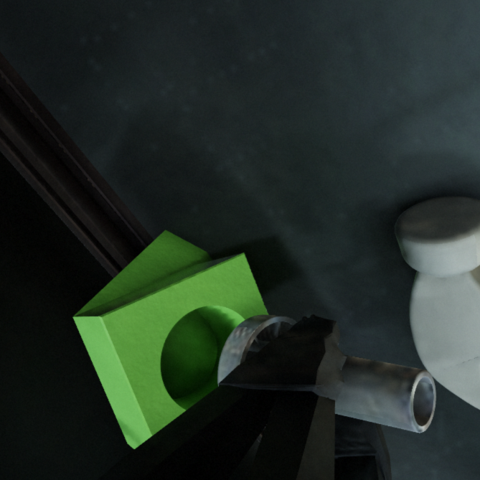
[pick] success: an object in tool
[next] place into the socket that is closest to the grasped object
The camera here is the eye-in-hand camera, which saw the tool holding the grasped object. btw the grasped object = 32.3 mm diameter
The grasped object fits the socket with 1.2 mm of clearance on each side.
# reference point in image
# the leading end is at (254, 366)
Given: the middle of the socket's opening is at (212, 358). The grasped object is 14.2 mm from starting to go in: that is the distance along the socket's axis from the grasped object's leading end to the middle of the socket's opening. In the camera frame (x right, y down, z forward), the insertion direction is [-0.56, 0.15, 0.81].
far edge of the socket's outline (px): (257, 366)
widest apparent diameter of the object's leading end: 106 px
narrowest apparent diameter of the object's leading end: 72 px
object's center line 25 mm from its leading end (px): (318, 379)
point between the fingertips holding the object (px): (331, 340)
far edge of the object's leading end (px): (287, 371)
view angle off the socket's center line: 25°
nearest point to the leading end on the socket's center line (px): (232, 362)
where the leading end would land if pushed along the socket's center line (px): (233, 362)

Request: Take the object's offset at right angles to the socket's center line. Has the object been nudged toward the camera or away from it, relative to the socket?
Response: Away from it

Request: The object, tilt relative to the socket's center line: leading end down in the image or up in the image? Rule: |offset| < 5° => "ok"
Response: ok

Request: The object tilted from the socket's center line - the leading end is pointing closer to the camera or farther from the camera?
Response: closer

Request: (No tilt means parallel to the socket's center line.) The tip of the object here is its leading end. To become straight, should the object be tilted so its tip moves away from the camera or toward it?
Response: It should be tilted so its tip moves away from the camera.
